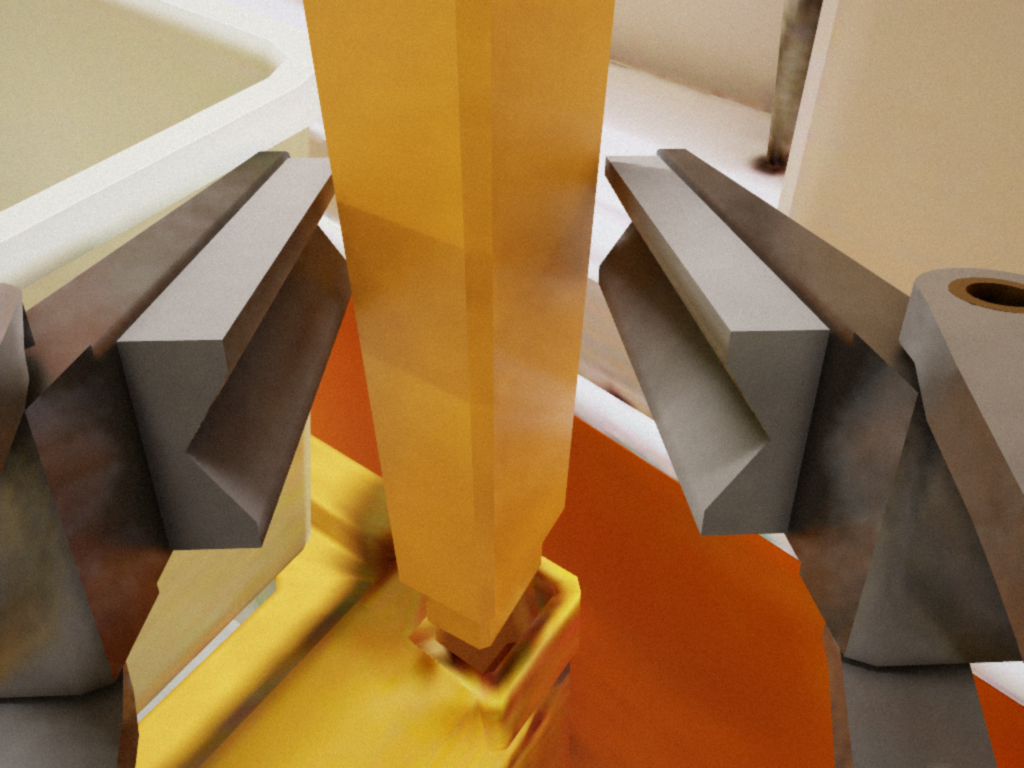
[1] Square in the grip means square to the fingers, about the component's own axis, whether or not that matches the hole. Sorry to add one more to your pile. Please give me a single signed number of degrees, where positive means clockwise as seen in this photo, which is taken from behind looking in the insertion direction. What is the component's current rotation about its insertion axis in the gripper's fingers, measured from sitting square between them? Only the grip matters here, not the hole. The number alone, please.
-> 31.9
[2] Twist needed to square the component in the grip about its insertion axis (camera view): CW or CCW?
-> CCW
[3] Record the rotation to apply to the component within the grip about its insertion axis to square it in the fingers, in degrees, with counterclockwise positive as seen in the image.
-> +31.9°
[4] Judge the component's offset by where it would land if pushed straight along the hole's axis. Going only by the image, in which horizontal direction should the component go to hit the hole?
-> Rightward
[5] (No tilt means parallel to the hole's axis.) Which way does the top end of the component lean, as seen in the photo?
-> Right
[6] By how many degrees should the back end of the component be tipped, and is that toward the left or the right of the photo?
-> 3.2°, toward the left.
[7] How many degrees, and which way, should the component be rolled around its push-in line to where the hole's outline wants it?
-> 7.3° clockwise.
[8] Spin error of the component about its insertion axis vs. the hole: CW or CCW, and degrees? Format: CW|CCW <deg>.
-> CCW 7.3
